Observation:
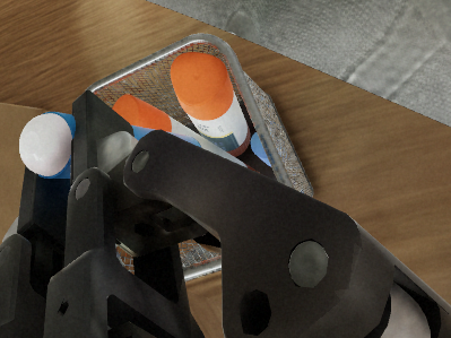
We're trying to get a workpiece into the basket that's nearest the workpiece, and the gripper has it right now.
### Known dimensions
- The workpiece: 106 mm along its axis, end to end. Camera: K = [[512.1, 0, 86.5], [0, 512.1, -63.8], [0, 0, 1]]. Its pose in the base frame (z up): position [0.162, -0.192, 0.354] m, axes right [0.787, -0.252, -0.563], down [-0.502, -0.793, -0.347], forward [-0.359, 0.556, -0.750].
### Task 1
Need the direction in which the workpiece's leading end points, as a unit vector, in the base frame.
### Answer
[-0.01, -0.01, -1.00]

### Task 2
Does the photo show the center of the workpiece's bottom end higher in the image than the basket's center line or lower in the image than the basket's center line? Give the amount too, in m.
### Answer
0.0001 m lower

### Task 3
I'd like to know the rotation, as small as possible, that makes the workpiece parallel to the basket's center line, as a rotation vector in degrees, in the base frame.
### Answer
[0, -1, 0]

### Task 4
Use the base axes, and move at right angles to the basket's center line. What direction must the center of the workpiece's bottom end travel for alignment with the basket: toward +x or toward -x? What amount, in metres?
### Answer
0.0159 m -x

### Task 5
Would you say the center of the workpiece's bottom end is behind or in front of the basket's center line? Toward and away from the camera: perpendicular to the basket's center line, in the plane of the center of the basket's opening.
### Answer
in front

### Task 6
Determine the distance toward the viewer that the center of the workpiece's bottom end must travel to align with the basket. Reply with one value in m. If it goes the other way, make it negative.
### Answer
-0.0171

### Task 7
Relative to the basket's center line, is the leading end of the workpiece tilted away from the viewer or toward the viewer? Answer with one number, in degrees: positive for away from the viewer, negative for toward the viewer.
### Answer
0

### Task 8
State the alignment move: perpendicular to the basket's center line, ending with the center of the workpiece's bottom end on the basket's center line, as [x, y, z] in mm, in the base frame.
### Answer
[-15.9, 6.4, 0.0]

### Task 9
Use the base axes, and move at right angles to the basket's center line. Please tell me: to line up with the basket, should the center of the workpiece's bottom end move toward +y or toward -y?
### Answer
+y

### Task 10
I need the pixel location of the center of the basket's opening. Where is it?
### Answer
(170, 155)

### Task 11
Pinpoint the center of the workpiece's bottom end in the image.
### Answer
(185, 156)

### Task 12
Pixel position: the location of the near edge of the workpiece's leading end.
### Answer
(204, 157)

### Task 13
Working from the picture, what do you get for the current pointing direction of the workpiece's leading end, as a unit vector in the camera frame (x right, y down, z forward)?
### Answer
[0.56, 0.36, 0.75]

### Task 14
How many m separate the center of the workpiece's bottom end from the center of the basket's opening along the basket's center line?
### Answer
0.0204 m

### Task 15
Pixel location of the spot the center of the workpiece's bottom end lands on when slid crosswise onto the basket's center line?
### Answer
(150, 153)

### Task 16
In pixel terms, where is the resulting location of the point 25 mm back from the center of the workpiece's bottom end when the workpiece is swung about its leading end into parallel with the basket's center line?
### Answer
(159, 154)

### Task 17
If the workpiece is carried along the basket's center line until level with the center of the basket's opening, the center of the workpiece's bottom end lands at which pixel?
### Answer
(203, 157)
